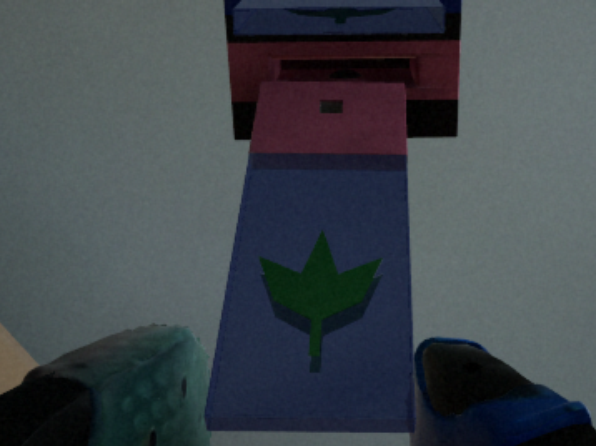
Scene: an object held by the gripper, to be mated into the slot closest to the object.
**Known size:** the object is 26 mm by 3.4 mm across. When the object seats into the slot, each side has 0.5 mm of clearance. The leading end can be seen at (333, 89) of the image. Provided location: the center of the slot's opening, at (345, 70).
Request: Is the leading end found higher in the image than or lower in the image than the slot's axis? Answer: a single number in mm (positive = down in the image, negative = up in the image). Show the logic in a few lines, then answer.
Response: Leading end at (333, 89), slot at (345, 70)
Gap along the axis ≈ 9.6 mm
Pushed straight in, it lands at (334, 79)
Its miss has a component of 8.5 px down in the image
Scale that way ≈ 5.34 px/mm
Offset = 8.5 / 5.34 = 1.6 mm
Answer: 1.6
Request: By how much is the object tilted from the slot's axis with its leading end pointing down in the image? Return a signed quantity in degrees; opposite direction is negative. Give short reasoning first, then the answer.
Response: Leading end at (333, 89)
50 mm back along its center line: (320, 279)
If it were straight, that would be at (322, 164)
The difference has a component of 122.7 px down in the image
At about 6.94 px/mm, that's 122.7 / 6.94 = 17.7 mm
Its tail end leans asin(17.7 / 50) = 21° that way, so its leading end points up in the image
Answer: -21
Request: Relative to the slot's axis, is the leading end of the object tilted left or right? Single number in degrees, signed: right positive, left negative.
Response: 1
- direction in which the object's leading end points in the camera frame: [0.00, -0.72, 0.69]
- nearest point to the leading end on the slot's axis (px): (344, 80)
